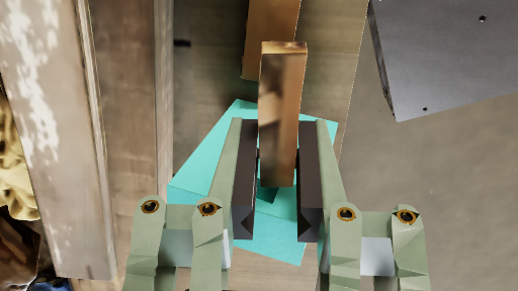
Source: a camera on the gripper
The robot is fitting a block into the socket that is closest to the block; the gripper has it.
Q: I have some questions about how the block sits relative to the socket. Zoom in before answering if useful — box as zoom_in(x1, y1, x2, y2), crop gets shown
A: zoom_in(170, 50, 360, 240)
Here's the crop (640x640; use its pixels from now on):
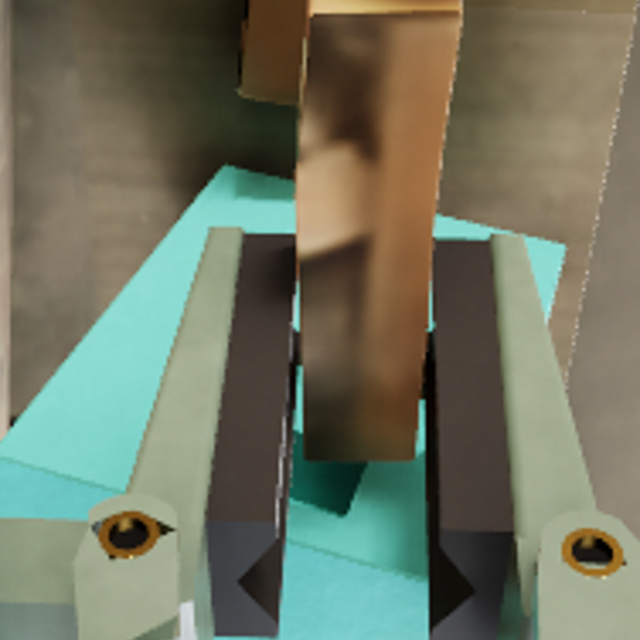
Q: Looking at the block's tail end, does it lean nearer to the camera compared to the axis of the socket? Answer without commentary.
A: yes
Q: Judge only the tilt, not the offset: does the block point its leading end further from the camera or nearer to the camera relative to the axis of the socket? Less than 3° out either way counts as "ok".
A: further
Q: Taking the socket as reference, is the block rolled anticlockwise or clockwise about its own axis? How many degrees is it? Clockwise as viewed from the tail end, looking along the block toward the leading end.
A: anticlockwise, 15°
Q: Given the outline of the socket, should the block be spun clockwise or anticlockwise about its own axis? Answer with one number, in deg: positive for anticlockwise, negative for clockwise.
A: -15
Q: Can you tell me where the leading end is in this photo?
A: [358, 439]
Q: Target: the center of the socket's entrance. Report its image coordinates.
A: [288, 463]
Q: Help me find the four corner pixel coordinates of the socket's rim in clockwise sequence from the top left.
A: [235, 413], [373, 451], [345, 519], [198, 477]
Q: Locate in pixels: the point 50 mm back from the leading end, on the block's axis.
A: [370, 154]
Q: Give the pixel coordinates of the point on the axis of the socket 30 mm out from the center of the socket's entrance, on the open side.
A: [309, 295]
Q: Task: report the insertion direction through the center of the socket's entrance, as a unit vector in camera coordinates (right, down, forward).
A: [-0.10, 0.82, 0.56]
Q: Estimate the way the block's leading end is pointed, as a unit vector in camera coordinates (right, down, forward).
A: [0.00, 0.75, 0.67]
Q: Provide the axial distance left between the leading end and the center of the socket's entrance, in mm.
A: 6 mm
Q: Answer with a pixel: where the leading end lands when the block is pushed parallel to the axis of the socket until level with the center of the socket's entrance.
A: [353, 469]
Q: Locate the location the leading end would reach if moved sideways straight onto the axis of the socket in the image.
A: [291, 433]
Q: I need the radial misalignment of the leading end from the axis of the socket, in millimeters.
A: 10 mm
